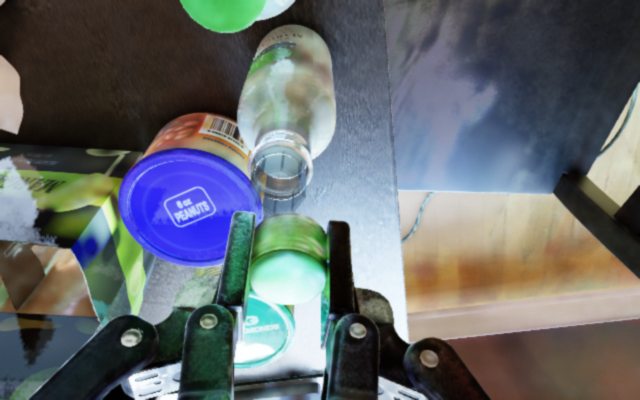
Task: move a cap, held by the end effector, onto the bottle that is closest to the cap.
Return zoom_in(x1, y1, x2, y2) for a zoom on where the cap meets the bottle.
zoom_in(200, 110, 390, 300)
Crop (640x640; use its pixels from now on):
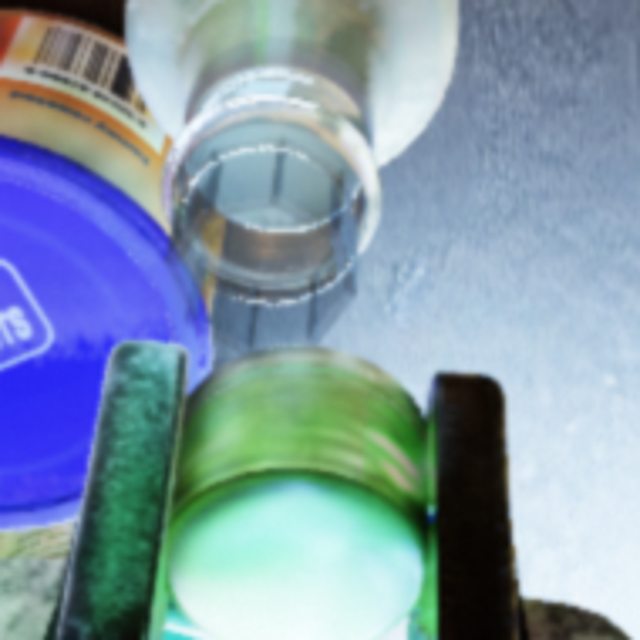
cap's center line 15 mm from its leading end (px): (295, 549)
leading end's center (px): (302, 441)
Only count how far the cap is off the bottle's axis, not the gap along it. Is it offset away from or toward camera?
Away
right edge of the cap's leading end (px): (428, 452)
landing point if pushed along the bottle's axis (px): (308, 352)
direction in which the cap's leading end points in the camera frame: [-0.01, -0.60, 0.80]
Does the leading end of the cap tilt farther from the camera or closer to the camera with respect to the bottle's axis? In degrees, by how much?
closer, 4 degrees
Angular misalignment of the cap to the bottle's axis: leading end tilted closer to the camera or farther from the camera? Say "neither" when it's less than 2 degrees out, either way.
closer
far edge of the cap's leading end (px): (292, 531)
